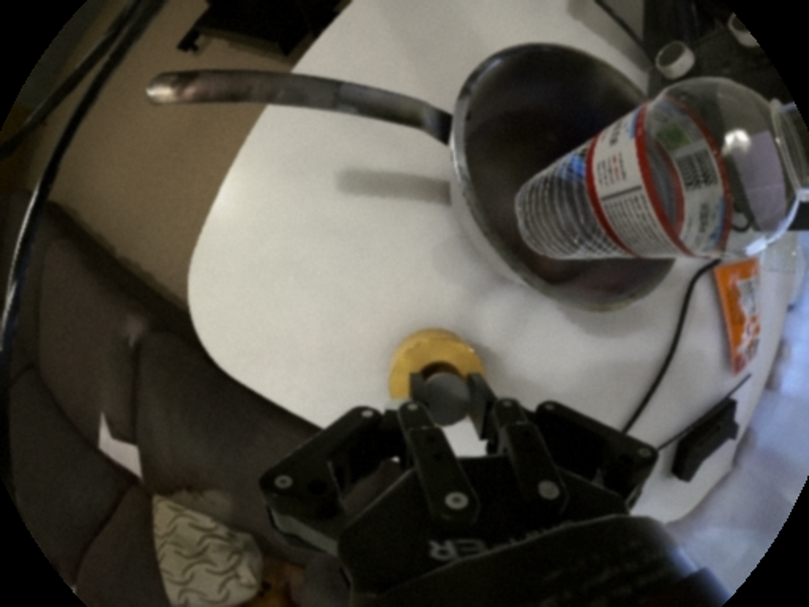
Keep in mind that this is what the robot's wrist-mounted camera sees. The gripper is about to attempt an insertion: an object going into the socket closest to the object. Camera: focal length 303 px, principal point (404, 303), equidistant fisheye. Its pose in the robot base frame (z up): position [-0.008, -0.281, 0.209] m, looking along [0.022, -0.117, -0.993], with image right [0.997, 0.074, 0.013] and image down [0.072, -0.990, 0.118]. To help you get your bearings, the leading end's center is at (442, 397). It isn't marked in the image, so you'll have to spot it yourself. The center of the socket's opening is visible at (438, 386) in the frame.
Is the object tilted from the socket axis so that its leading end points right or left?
Left
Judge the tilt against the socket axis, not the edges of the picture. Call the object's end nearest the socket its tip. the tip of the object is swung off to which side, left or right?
left
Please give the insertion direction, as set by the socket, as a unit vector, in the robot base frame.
[0.00, 0.00, -1.00]
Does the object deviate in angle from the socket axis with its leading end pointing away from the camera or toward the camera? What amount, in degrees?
Away, 19 deg
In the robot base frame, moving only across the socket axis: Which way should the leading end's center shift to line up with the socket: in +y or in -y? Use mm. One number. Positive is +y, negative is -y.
1
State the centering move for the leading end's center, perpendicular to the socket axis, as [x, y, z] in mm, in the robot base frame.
[-0.5, 0.9, 0.0]
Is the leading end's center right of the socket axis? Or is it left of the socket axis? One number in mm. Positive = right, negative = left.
0
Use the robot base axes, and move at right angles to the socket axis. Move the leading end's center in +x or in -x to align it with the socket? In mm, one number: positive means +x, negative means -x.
0
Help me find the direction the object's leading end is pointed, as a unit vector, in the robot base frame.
[0.01, -0.35, -0.94]
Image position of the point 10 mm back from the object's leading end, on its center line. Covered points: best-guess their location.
(444, 399)
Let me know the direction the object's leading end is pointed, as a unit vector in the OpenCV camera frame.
[-0.03, 0.24, 0.97]
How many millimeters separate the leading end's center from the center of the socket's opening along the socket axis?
Can't tell exactly from this far: probably 12 to 32 mm. A closer look would help.
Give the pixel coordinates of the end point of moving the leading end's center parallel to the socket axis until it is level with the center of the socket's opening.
(438, 387)
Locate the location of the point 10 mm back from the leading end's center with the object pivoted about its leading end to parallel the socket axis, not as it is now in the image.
(444, 405)
